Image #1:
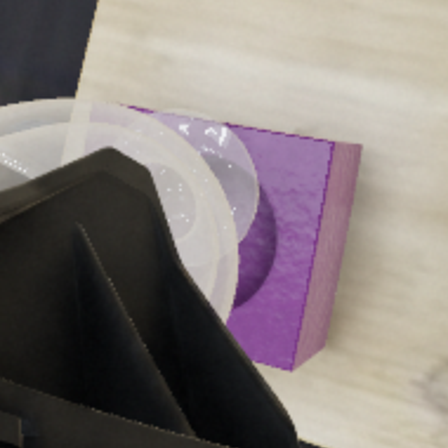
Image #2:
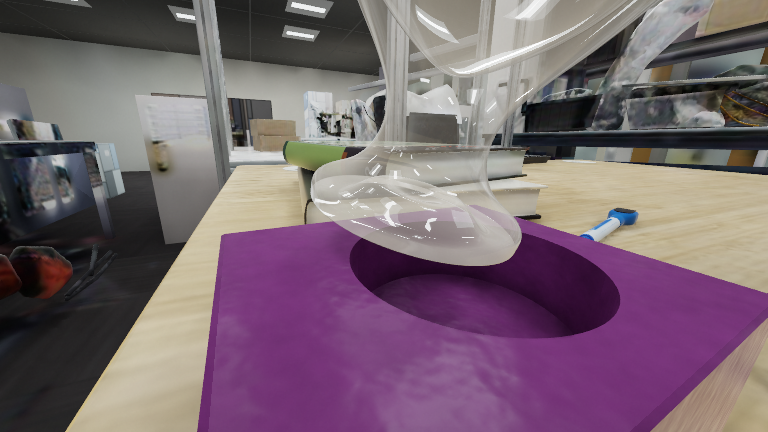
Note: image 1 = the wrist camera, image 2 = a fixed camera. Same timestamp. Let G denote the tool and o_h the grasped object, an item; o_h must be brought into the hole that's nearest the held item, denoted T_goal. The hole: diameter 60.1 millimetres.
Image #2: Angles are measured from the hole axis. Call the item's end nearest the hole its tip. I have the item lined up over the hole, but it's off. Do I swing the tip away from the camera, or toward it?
Toward the camera.
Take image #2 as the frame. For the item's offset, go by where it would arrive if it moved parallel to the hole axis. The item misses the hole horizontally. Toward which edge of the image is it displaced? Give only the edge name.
left
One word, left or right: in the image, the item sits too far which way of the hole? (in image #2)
left
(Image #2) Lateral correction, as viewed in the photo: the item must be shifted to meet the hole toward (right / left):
Right
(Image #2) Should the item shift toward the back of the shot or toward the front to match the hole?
Toward the front
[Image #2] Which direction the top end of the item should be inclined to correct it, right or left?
It should be inclined to the left.
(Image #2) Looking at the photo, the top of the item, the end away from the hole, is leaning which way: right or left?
right
